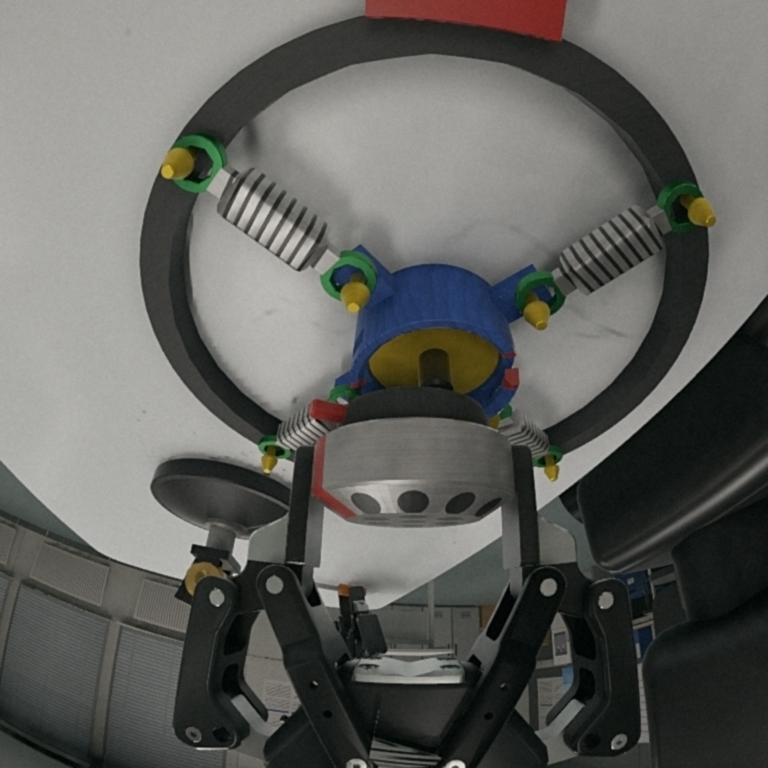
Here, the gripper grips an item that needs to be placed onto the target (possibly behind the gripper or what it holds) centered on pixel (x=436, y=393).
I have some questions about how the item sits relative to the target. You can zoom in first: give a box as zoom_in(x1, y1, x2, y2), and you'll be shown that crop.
zoom_in(280, 310, 530, 560)
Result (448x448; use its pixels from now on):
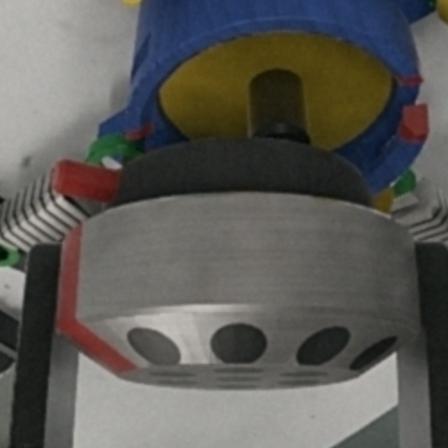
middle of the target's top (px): (280, 149)
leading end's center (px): (238, 190)
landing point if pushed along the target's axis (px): (237, 155)

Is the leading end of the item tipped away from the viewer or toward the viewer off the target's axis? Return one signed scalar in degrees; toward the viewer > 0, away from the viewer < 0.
+15

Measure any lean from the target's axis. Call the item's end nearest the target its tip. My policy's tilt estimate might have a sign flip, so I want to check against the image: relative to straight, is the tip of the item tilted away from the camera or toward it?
The tip is tilted toward the camera.

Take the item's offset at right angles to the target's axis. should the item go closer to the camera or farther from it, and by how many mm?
closer to the camera, 1 mm
